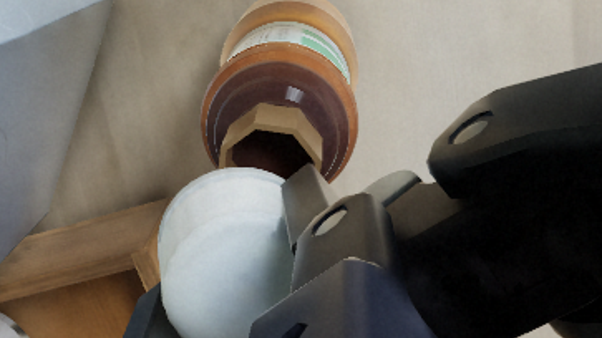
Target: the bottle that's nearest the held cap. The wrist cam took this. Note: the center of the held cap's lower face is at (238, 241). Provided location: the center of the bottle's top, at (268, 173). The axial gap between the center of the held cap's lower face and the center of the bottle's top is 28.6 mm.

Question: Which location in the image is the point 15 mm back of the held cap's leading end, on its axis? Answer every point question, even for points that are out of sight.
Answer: (244, 280)

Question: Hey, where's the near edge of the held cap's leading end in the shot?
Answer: (254, 167)

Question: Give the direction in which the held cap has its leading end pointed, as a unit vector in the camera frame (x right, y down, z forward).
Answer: [-0.11, -0.32, 0.94]

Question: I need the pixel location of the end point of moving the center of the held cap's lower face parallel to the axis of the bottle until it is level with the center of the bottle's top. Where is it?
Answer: (253, 183)

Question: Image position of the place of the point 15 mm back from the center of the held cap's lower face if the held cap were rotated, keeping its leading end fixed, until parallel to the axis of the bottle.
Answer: (227, 282)

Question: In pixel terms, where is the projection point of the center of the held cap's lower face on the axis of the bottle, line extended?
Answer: (256, 229)

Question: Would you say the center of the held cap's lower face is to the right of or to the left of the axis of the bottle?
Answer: Left

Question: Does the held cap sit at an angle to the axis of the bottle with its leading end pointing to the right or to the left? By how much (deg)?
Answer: Left, 11°

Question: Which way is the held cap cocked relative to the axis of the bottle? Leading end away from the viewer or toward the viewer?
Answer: Away

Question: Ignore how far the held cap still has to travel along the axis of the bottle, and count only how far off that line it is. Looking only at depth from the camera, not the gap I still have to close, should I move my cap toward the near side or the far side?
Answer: Toward the near side.

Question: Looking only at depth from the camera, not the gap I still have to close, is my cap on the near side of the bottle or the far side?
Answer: It's on the far side.
